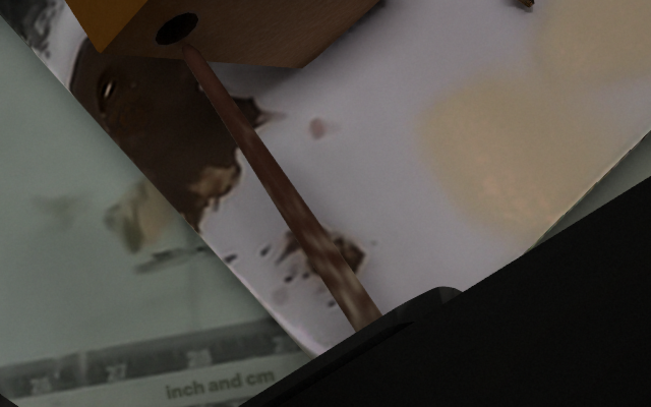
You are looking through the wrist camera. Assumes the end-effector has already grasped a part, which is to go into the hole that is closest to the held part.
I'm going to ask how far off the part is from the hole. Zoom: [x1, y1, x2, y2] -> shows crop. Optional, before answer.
[130, 0, 320, 190]
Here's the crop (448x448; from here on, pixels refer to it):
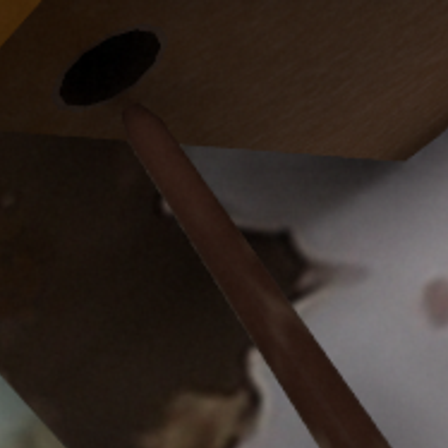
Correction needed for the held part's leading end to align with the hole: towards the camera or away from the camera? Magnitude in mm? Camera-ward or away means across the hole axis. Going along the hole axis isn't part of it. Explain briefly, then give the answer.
Leading end at [130, 109], hole at [110, 68]
Gap along the axis ≈ 0.8 mm
Pushed straight in, it lands at [125, 101]
Its miss has a component of 35.3 px away from the camera
Scale that way ≈ 5.97 px/mm
Offset = 35.3 / 5.97 = 5.9 mm
=> 5.9 mm towards
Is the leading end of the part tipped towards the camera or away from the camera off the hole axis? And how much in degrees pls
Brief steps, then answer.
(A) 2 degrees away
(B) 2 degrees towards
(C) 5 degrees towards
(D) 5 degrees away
If it were straight, the part would be seen about 65° from end-on
It's seen about 70° from end-on
Its back end leans 70 - 65 = 5° away from the camera, so its leading end points towards the camera
=> C
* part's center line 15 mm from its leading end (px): [235, 268]
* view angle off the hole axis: 64 degrees
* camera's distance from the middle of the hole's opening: 12.9 cm
